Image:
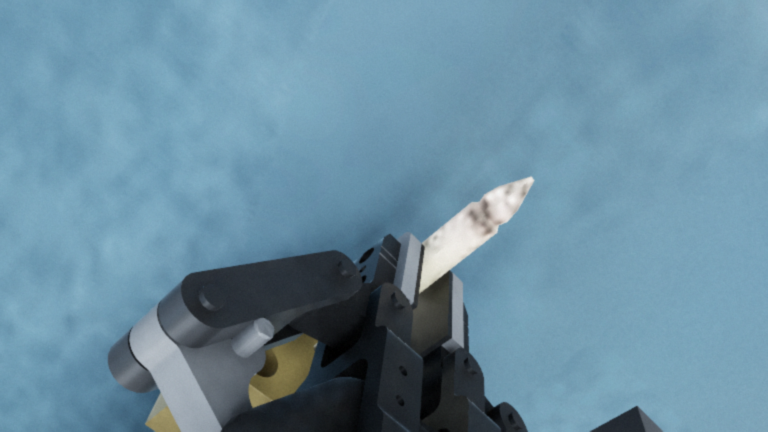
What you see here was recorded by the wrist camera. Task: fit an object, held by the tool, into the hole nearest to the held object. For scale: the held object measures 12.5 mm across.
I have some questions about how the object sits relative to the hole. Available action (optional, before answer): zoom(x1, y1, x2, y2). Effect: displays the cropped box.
zoom(220, 310, 330, 420)
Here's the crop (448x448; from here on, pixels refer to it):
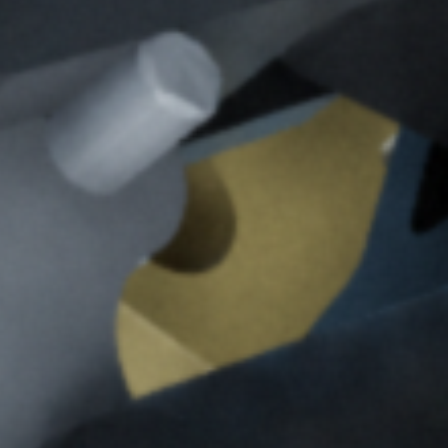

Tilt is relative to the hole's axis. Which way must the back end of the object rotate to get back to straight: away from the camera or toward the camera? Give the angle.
Toward the camera, 11°

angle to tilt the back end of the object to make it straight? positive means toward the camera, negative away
+11°

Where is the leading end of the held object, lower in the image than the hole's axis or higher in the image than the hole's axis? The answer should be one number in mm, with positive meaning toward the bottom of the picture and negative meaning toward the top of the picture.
9.1

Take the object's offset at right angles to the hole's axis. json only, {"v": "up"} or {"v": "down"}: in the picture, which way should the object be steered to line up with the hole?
{"v": "up"}
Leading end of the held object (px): (401, 164)
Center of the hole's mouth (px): (175, 206)
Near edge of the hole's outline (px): (129, 239)
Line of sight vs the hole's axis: 43°
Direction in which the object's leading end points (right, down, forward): [-0.71, 0.61, 0.34]

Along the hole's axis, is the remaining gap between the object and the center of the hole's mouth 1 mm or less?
No
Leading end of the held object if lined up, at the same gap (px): (340, 80)
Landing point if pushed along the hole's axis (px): (232, 286)
